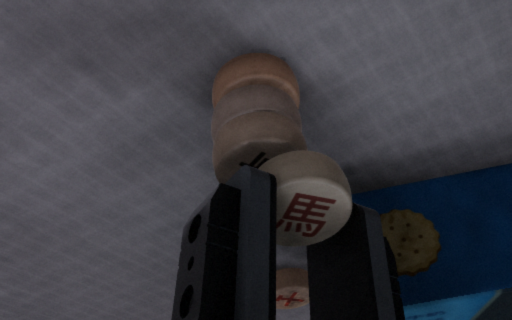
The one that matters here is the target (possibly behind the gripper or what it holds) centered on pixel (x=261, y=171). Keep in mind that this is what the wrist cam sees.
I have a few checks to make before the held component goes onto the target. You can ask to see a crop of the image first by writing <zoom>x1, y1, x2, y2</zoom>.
<zoom>170, 30, 410, 270</zoom>
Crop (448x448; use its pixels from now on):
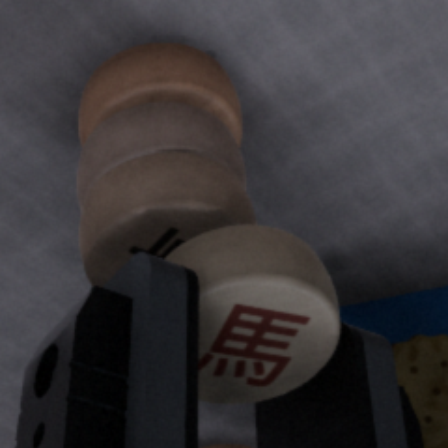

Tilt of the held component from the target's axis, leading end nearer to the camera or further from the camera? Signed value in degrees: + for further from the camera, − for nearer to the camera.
7.6

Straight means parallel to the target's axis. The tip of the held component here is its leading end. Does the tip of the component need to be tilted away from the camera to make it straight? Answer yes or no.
no

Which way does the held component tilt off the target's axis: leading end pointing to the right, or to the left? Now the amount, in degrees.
left, 1.8 deg

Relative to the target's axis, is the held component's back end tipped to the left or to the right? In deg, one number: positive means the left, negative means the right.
-1.8
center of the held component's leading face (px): (234, 289)
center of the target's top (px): (171, 264)
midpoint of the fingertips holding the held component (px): (229, 370)
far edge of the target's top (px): (181, 315)
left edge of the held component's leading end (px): (145, 304)
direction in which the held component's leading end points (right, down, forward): [-0.10, -0.67, 0.74]
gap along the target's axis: 5 mm
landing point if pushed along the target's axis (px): (229, 258)
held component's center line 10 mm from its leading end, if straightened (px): (245, 351)
